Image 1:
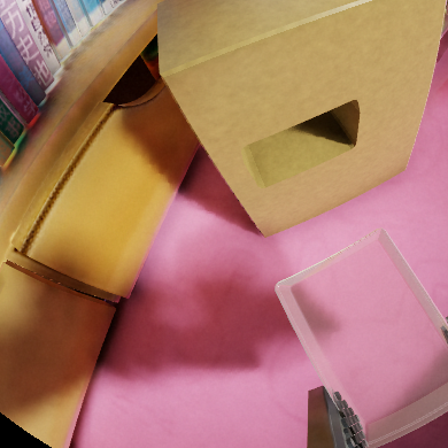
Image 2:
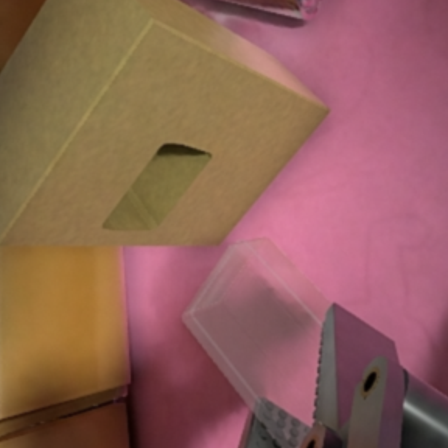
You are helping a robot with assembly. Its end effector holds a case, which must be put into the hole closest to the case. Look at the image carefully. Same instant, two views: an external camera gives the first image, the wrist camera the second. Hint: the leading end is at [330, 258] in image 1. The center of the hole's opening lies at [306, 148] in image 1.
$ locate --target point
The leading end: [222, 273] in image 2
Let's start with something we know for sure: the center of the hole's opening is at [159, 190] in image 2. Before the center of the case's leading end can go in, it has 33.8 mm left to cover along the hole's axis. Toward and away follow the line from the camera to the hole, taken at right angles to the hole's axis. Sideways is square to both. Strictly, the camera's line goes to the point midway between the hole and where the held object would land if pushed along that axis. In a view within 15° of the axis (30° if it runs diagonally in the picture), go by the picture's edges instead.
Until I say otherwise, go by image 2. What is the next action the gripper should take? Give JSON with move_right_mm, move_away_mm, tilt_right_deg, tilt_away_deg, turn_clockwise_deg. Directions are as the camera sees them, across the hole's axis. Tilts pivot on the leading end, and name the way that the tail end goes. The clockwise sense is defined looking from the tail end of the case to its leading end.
{"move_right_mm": -0.7, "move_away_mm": -16.8, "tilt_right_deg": -4, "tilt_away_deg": -1, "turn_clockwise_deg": 6}
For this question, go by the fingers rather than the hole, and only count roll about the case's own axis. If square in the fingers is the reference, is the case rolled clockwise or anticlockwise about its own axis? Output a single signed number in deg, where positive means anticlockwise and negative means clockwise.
1
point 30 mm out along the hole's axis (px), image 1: [348, 224]
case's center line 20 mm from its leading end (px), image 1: [360, 310]
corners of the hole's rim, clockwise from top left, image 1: [237, 149], [360, 96], [357, 146], [258, 190]
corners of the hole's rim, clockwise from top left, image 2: [165, 140], [215, 152], [154, 231], [98, 229]
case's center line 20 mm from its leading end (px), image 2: [258, 315]
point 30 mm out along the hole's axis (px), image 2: [203, 250]
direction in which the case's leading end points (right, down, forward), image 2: [-0.66, -0.61, 0.44]
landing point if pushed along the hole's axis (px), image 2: [174, 208]
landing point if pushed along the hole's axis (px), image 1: [290, 178]
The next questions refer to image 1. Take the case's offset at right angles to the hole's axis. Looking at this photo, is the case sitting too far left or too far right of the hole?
It's sitting too far left.
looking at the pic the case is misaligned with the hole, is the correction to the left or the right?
to the right
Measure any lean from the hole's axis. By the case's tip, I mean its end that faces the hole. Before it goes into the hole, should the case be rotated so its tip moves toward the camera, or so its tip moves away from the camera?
It should be rotated so its tip moves away from the camera.
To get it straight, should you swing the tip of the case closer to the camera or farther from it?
farther
